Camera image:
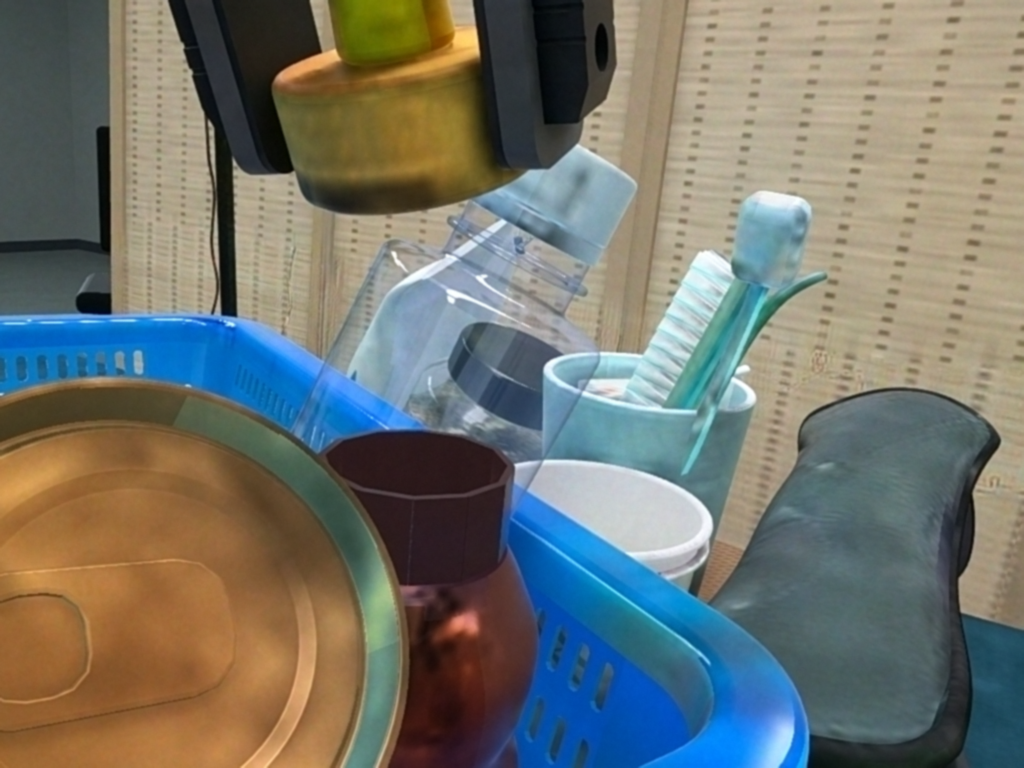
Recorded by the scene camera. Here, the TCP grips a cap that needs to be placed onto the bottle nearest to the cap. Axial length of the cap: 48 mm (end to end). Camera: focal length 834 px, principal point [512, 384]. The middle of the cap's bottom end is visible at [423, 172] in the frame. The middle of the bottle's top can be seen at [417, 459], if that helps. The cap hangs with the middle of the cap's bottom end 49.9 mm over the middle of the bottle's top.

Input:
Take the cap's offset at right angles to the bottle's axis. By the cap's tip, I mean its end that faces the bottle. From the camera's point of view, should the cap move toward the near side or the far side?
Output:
Toward the near side.
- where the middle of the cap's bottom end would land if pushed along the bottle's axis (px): [406, 451]
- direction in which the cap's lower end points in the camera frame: [0.15, 0.84, 0.53]
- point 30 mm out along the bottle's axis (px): [428, 294]
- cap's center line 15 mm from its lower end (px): [404, 80]
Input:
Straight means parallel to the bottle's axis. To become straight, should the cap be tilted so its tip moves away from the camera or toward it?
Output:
It should be tilted so its tip moves toward the camera.
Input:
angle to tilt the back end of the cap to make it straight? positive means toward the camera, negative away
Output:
-16°
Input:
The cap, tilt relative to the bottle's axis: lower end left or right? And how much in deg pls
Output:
15 degrees right
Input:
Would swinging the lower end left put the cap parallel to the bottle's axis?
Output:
yes
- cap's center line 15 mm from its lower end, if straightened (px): [429, 78]
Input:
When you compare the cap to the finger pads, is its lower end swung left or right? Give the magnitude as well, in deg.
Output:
0 degrees
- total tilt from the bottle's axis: 22 degrees
